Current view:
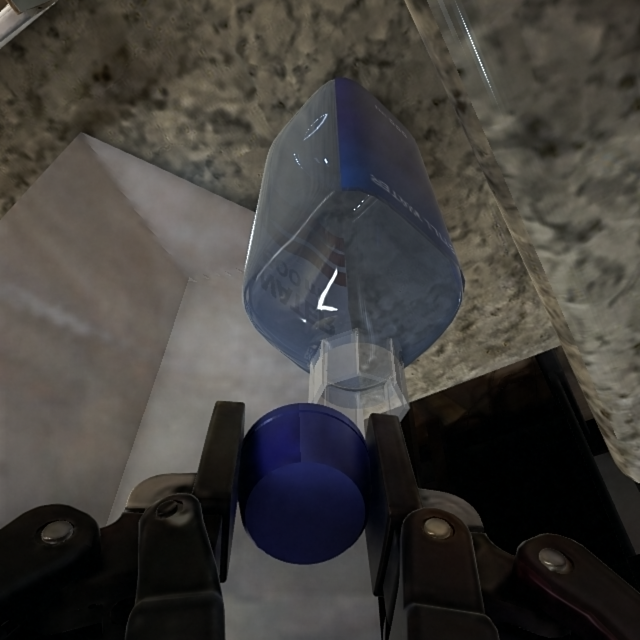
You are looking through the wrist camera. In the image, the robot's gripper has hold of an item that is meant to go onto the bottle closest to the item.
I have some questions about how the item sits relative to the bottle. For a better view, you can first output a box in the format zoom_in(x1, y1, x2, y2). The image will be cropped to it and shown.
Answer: zoom_in(110, 220, 500, 610)
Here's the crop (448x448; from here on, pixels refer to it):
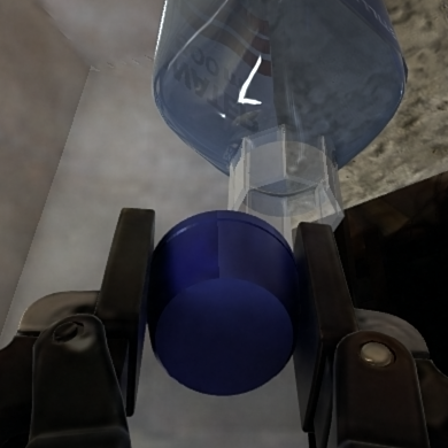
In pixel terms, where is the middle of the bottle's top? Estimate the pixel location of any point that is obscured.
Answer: [286, 216]
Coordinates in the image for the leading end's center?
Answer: [222, 275]
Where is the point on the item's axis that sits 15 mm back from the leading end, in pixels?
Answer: [223, 317]
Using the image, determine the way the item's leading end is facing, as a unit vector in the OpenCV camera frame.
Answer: [-0.04, -0.30, 0.95]
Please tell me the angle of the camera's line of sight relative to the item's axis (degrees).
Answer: 31
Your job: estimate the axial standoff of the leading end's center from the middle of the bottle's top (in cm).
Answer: 1.45
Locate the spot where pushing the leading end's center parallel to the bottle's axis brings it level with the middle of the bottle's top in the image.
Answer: [225, 224]
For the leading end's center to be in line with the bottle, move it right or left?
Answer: Right
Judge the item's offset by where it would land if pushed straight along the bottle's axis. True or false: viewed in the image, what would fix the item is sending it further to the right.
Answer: True
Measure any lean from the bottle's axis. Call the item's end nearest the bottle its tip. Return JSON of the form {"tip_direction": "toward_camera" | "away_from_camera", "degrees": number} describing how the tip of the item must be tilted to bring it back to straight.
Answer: {"tip_direction": "toward_camera", "degrees": 21}
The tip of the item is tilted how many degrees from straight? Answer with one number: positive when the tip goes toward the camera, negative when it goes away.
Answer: -21°
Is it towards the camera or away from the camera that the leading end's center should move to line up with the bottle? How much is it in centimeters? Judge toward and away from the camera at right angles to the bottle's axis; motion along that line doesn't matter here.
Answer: 0.29 cm towards
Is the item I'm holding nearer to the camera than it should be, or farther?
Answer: It's farther than it should be.
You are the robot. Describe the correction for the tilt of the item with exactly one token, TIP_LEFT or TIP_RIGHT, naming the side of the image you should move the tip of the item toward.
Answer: TIP_RIGHT
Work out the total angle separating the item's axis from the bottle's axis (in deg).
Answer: 21
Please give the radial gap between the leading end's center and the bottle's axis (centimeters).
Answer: 1.41
